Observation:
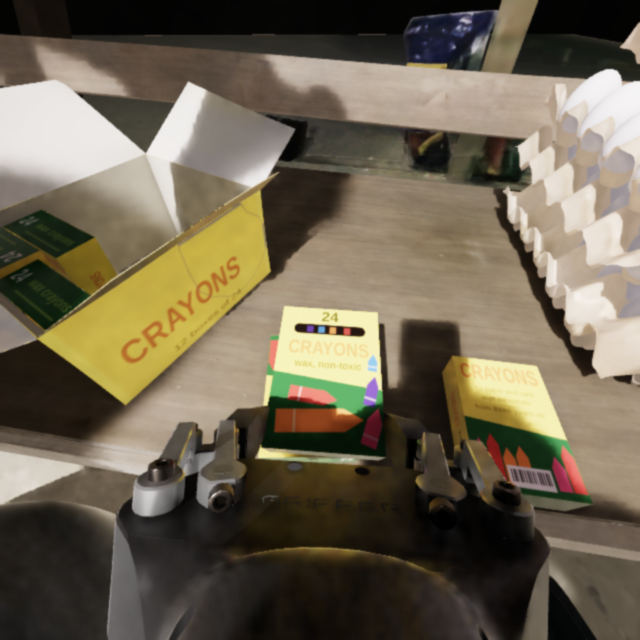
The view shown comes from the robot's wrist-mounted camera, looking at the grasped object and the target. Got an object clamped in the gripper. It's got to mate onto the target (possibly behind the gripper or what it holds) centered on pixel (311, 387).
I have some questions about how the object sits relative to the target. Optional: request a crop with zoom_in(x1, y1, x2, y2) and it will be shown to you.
zoom_in(170, 250, 420, 500)
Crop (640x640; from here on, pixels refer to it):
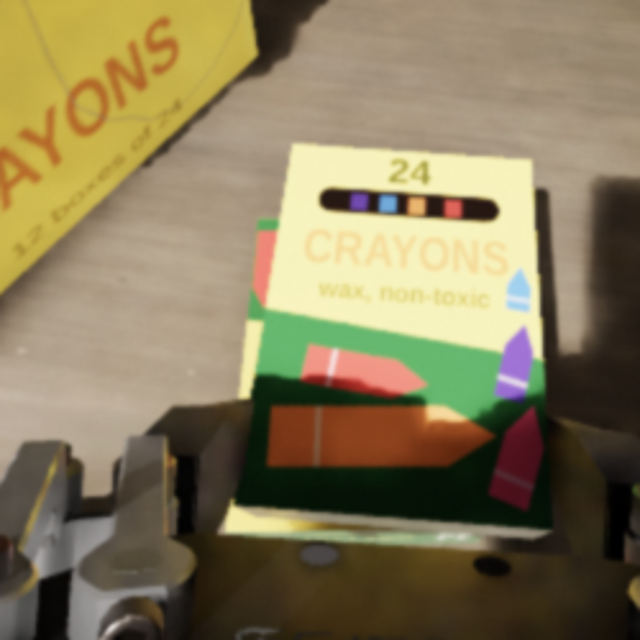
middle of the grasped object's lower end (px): (403, 340)
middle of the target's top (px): (361, 352)
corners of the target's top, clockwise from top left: (257, 217), (463, 218), (498, 529), (222, 533)
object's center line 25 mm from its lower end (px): (408, 305)
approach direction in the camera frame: [-0.04, 0.62, 0.78]
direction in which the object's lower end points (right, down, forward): [-0.02, 0.55, 0.84]
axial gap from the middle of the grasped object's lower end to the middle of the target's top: 10.1 mm
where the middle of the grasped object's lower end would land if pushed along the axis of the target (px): (401, 356)
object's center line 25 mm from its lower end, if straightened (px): (409, 297)
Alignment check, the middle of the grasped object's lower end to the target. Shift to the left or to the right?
left
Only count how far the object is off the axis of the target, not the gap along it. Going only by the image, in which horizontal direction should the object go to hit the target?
Leftward
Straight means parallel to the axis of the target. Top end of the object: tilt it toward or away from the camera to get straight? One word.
away
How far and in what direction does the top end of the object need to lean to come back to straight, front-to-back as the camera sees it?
5° away from the camera
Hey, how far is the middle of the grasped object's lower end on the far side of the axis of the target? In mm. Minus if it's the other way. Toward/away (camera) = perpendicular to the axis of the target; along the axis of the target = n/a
-0.2
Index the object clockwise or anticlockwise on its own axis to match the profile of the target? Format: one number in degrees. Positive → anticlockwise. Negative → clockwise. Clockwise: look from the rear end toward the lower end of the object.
5
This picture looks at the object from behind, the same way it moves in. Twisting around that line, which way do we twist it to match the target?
Counterclockwise.
